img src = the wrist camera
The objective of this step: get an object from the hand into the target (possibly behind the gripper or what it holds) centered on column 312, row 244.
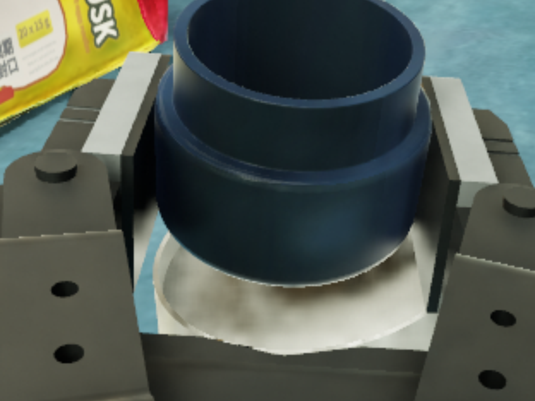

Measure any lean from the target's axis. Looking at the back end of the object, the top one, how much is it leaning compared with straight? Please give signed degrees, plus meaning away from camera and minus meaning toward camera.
-9°

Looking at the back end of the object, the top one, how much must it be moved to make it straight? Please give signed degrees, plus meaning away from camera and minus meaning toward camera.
+9°

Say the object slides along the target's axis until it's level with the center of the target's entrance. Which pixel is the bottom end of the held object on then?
(293, 246)

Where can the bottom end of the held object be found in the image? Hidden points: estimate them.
(287, 200)

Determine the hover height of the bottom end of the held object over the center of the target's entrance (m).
0.0091 m

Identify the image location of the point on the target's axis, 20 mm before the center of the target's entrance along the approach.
(298, 140)

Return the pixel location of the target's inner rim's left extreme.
(157, 267)

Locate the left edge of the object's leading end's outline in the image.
(157, 201)

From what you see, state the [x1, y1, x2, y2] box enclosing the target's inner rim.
[159, 164, 467, 350]

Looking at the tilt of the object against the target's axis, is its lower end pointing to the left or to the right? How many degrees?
left, 10°

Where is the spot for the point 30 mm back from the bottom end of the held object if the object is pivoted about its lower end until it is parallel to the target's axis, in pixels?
(261, 29)

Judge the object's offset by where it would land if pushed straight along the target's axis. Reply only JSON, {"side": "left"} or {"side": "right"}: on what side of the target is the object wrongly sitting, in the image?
{"side": "left"}

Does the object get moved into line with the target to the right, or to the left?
right

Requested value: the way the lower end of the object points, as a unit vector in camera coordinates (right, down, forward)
[-0.10, 0.80, 0.59]
